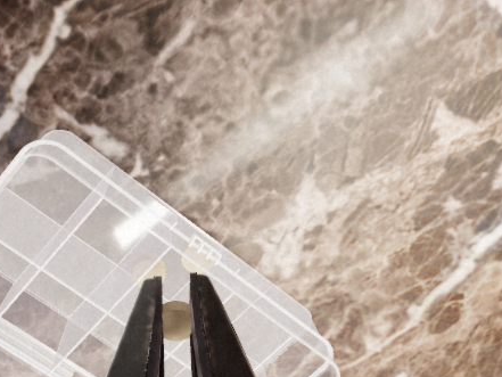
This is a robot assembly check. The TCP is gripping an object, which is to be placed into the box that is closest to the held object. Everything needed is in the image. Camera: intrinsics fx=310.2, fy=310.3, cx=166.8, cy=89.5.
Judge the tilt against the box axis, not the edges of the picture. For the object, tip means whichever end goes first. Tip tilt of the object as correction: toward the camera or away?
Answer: As correction, the tip should be tilted 5° away from the camera.
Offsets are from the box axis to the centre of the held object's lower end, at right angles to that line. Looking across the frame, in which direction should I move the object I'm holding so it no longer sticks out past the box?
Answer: To the left.
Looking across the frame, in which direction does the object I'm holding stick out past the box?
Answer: To the right.
